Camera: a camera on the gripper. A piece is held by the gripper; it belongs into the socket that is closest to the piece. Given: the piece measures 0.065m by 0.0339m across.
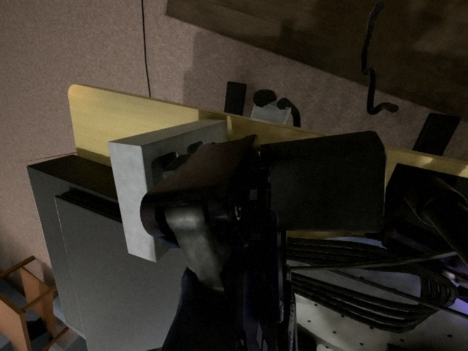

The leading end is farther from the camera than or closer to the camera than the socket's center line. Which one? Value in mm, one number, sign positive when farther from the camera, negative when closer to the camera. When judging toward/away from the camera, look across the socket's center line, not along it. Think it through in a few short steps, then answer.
Leading end at (182, 191), socket at (168, 189)
Gap along the axis ≈ 12.3 mm
Pushed straight in, it lands at (171, 189)
Its miss has a component of 2.9 px farther from the camera
Scale that way ≈ 0.62 px/mm
Offset = 2.9 / 0.62 = 4.7 mm
=> 4.7
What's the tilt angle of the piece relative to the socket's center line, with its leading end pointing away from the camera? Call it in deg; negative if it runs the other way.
5
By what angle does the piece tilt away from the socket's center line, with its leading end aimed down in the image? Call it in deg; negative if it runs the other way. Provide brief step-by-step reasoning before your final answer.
Leading end at (182, 191)
50 mm back along its center line: (230, 189)
If it were straight, that would be at (231, 201)
The difference has a component of 11.8 px up in the image
At about 1.16 px/mm, that's 11.8 / 1.16 = 10.2 mm
Its rear end leans asin(10.2 / 50) = 12° that way, so its leading end points down in the image
=> 12
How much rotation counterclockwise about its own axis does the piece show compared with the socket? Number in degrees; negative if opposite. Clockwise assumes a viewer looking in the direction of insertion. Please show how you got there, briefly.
Across its leading end, its midline runs from (169, 163) to (193, 217)
Matched to the socket, that would run from (173, 160) to (190, 220)
So it's rolled about 12° counterclockwise
=> 12
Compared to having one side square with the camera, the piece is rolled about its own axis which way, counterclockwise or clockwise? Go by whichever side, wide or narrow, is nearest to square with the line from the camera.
Counterclockwise
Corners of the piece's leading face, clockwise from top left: (159, 171), (178, 155), (200, 207), (186, 227)
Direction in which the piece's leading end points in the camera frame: [-0.92, 0.07, 0.40]
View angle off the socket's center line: 55°
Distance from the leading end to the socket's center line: 4.8 mm
